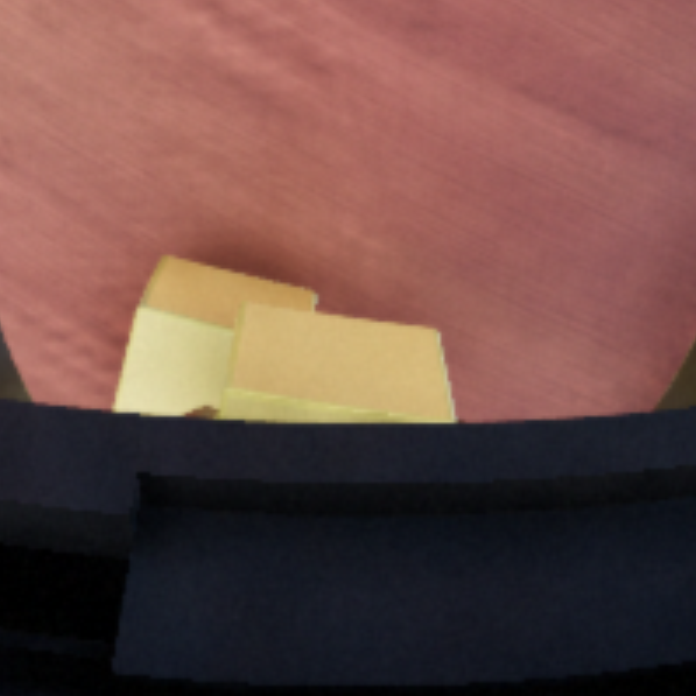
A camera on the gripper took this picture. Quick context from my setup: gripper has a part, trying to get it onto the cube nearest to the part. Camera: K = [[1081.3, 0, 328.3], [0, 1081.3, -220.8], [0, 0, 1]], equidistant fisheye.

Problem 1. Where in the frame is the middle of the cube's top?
[205, 407]
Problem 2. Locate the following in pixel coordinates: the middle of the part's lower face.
[322, 393]
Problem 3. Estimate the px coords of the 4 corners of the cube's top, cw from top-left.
[135, 304], [316, 347], [274, 500], [100, 458]
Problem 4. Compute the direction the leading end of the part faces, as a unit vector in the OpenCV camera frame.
[0.00, 0.06, 1.00]
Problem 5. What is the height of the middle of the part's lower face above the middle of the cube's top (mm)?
5 mm
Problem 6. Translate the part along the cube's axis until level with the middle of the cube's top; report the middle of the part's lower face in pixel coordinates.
[322, 380]
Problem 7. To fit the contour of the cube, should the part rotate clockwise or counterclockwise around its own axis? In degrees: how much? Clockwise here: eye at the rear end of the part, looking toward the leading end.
clockwise, 4°
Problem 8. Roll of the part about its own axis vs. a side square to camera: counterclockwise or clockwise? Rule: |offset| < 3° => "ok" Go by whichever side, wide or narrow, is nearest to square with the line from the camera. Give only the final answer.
clockwise
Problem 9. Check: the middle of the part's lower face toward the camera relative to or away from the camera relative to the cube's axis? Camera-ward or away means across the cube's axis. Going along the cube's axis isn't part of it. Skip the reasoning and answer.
toward
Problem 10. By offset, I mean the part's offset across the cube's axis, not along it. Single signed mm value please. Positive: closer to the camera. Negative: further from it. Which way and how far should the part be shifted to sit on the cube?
-7
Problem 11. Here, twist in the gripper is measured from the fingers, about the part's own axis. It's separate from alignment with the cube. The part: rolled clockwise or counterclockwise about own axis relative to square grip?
clockwise
